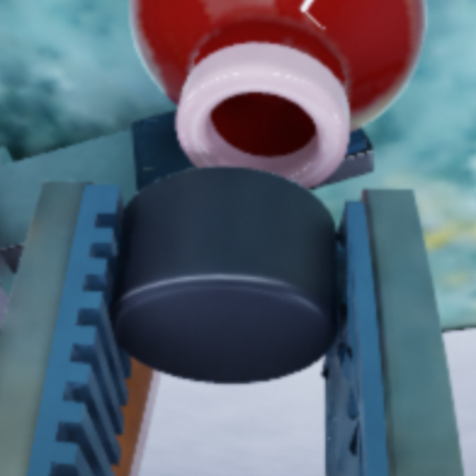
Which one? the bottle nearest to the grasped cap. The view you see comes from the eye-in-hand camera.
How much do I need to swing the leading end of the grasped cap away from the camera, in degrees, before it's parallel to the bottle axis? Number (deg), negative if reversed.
1

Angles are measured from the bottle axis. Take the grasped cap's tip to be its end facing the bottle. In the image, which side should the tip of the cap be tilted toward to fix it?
Right

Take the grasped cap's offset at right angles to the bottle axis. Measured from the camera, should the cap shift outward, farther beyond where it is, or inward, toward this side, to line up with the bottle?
Inward

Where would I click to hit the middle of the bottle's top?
(259, 140)

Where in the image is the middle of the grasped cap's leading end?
(227, 236)

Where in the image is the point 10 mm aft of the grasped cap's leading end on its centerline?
(223, 309)

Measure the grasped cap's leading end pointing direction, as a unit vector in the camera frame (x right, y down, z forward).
[0.09, -0.76, 0.65]

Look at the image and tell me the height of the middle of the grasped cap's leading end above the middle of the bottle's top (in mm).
11 mm

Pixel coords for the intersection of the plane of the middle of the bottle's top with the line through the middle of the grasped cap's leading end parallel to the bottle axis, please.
(239, 169)
